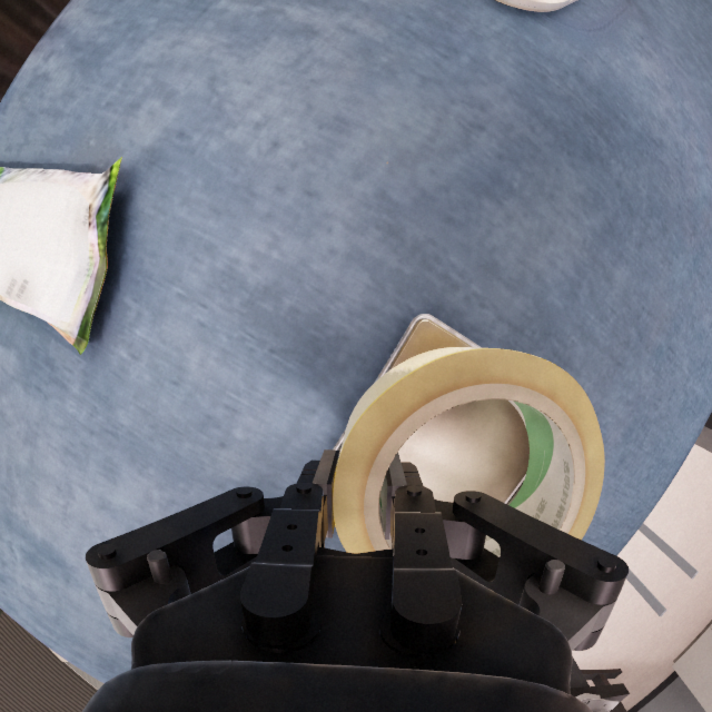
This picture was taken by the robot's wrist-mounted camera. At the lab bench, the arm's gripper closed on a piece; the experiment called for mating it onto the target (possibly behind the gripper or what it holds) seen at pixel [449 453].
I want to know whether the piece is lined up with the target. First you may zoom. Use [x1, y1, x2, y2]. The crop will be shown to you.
[270, 190, 710, 630]
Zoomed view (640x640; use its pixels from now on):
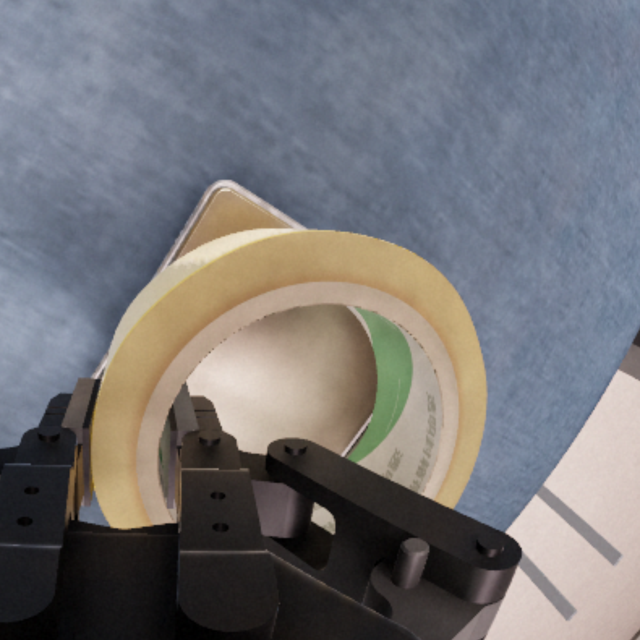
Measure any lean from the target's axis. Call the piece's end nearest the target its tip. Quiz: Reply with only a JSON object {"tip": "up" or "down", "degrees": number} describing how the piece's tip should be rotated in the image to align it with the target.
{"tip": "up", "degrees": 8}
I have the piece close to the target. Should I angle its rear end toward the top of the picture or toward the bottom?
Bottom
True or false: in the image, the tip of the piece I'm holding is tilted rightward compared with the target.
True
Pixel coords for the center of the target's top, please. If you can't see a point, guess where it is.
x=260, y=382
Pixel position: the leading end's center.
x=269, y=393
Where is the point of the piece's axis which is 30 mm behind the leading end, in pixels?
x=292, y=426
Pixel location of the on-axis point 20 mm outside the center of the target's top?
x=276, y=409
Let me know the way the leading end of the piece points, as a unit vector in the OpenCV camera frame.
[0.03, -0.04, 1.00]
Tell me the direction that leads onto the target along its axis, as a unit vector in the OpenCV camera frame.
[-0.03, -0.18, 0.98]
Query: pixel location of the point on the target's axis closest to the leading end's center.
x=267, y=394
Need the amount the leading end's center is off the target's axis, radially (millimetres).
0.7 mm
